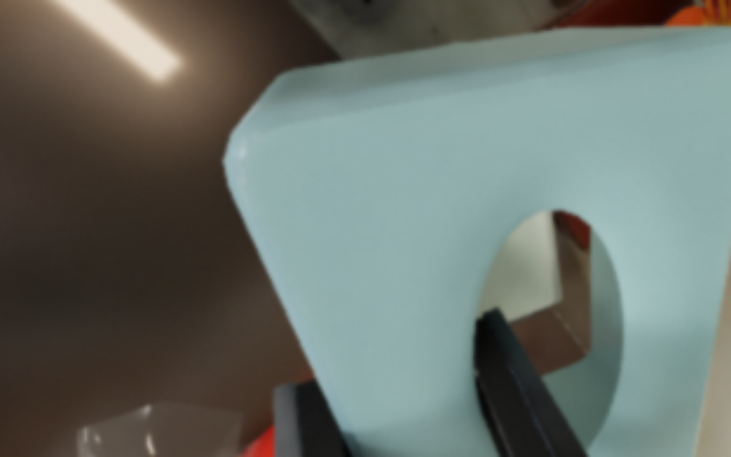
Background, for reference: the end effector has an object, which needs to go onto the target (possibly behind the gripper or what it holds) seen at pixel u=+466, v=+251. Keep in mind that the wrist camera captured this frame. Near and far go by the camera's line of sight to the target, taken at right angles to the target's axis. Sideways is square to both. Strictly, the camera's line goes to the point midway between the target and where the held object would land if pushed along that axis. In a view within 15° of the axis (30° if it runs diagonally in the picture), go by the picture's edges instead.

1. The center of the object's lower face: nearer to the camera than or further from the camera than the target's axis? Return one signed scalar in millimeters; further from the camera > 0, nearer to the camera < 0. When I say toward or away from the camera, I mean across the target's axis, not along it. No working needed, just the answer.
-4.6
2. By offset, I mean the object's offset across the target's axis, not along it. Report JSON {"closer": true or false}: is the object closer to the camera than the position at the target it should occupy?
{"closer": true}
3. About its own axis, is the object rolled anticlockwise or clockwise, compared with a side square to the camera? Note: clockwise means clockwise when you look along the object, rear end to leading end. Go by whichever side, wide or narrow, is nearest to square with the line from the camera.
Clockwise
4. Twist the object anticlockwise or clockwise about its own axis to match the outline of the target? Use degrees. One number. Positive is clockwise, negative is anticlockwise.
-4
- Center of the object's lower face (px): (477, 261)
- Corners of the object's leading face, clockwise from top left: (252, 75), (593, 23), (595, 358), (390, 439)
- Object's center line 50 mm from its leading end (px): (529, 333)
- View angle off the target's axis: 31°
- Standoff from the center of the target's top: 19.0 mm
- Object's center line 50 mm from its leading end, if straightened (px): (529, 334)
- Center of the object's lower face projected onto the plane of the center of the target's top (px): (463, 242)
